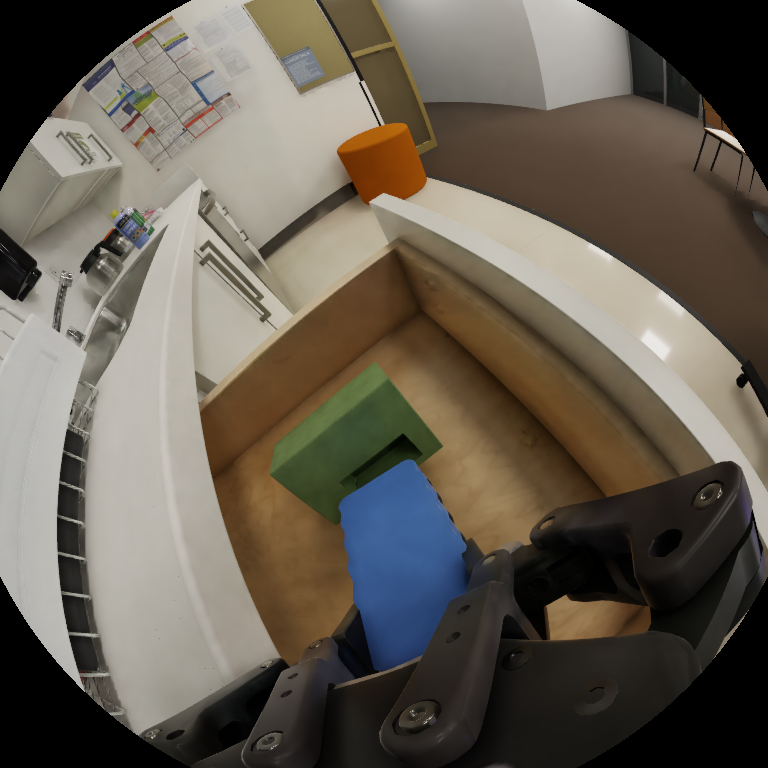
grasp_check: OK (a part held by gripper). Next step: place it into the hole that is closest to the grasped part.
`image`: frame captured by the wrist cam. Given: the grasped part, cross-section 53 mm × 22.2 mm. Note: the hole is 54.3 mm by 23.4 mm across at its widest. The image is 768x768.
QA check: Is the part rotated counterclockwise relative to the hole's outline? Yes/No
No
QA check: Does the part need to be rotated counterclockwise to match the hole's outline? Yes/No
Yes
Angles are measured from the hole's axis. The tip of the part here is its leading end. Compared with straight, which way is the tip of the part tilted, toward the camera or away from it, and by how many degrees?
Away from the camera, 2°
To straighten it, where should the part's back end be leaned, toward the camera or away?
It should be leaned away from the camera.
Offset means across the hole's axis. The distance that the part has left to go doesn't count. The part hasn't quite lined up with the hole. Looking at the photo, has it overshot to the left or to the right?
It has overshot to the left.
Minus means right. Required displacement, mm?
-4 mm
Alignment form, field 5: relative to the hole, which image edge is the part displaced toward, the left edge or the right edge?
Left edge
